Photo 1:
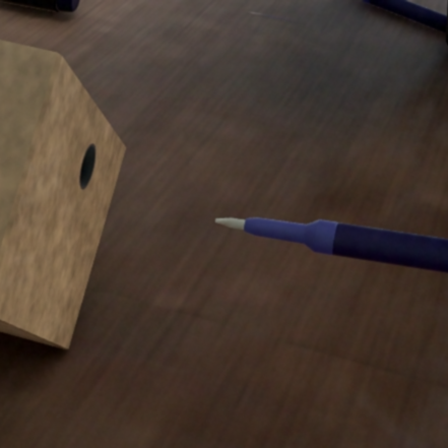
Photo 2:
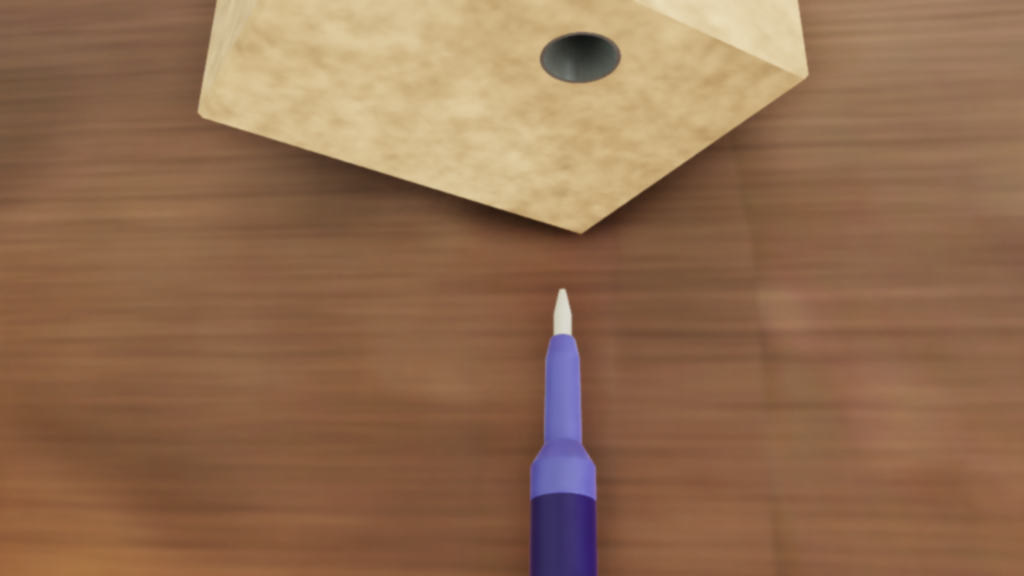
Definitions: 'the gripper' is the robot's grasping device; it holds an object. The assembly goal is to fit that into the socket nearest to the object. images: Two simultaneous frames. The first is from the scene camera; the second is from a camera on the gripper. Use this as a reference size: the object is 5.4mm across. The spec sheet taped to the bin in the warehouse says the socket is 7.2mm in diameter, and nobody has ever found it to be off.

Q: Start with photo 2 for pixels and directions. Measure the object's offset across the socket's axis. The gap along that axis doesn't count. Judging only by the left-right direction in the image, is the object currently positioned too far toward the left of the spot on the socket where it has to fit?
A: Yes
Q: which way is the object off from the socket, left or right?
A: left
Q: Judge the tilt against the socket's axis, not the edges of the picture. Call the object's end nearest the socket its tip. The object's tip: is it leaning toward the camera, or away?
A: away
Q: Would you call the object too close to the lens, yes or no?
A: No
